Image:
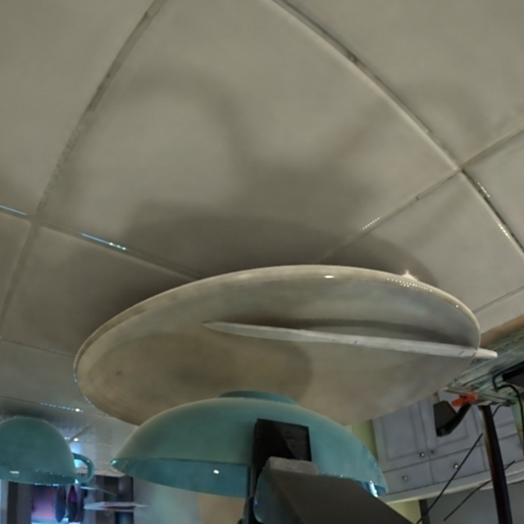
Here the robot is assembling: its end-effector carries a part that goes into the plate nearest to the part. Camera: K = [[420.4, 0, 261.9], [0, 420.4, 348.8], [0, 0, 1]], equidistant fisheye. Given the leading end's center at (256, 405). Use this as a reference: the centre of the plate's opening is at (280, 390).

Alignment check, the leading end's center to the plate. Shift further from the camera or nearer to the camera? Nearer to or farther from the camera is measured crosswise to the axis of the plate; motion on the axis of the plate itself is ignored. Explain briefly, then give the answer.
Leading end at (256, 405), plate at (280, 390)
Gap along the axis ≈ 4.8 mm
Pushed straight in, it lands at (256, 397)
Its miss has a component of 4.8 px further from the camera
Scale that way ≈ 0.59 px/mm
Offset = 4.8 / 0.59 = 8.1 mm
=> Nearer

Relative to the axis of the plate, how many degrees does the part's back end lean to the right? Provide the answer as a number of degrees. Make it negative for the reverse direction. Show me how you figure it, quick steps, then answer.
Leading end at (256, 405)
10 mm back along its center line: (254, 422)
If it were straight, that would be at (257, 422)
The difference has a component of 3.0 px to the left
At about 1.81 px/mm, that's 3.0 / 1.81 = 1.7 mm
Its back end leans asin(1.7 / 10) = 10° that way, so its leading end points to the right
=> -10
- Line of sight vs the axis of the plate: 71°
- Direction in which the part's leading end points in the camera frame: [0.09, -0.90, 0.42]
